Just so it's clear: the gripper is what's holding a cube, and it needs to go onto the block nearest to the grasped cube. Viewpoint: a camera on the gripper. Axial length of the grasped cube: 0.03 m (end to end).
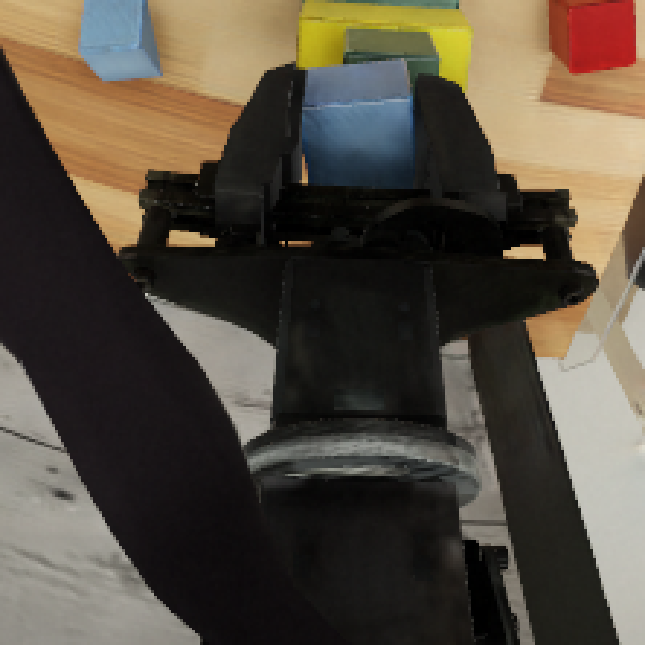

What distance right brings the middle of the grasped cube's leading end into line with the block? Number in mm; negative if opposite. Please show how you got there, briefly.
Leading end at (359, 107), block at (389, 100)
Gap along the axis ≈ 5.8 mm
Pushed straight on, it lands at (359, 100)
Its miss has a component of 29.7 px left
Scale that way ≈ 3.3 px/mm
Offset = 29.7 / 3.3 = 9.0 mm
Answer: 9.0
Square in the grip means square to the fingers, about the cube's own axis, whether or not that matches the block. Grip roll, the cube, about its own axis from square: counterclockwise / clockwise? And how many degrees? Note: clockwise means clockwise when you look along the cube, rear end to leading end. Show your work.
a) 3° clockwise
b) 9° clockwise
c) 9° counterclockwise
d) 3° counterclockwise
Across its leading end, its midline runs from (310, 111) to (408, 103)
Square in the fingers, that would run from (310, 104) to (408, 110)
So it's rolled about 9° counterclockwise
Answer: c
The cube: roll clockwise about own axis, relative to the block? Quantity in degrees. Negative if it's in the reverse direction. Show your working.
Across its leading end, its midline runs from (310, 111) to (408, 103)
Matched to the block, that would run from (310, 104) to (408, 110)
So it's rolled about 9° counterclockwise
Answer: -9
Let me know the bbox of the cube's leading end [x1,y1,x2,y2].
[304, 57, 412, 155]
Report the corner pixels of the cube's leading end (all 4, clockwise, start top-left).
(304, 66), (404, 57), (412, 146), (316, 155)
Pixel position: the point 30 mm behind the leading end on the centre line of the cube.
(360, 151)
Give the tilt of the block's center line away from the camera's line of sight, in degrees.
21°
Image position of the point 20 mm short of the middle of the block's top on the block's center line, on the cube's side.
(392, 125)
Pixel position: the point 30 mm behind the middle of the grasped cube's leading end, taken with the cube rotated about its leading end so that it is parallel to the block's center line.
(360, 149)
